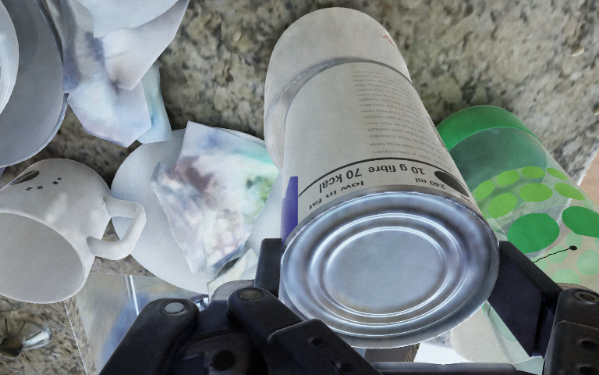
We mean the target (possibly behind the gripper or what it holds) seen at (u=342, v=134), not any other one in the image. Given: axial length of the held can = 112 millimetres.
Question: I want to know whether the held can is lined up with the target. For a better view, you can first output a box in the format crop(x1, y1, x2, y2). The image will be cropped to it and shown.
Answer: crop(150, 0, 510, 360)
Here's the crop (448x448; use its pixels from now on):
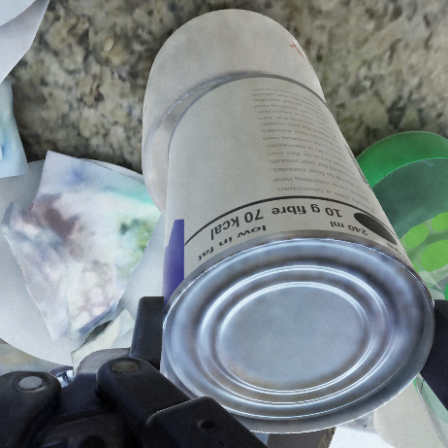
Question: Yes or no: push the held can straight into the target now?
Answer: No. Shift the held can 7 mm to the left and 7 mm away from the viewer. Then guide it straight in.
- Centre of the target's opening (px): (239, 167)
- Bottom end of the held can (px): (253, 157)
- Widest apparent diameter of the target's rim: 183 px
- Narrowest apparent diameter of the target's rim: 160 px
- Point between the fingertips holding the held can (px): (286, 314)
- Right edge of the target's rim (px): (331, 150)
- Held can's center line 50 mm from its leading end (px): (267, 221)
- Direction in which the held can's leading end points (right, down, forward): [0.00, -0.57, 0.82]
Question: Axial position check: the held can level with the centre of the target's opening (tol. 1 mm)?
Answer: No
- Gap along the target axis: 6 mm
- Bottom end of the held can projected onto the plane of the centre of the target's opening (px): (252, 151)
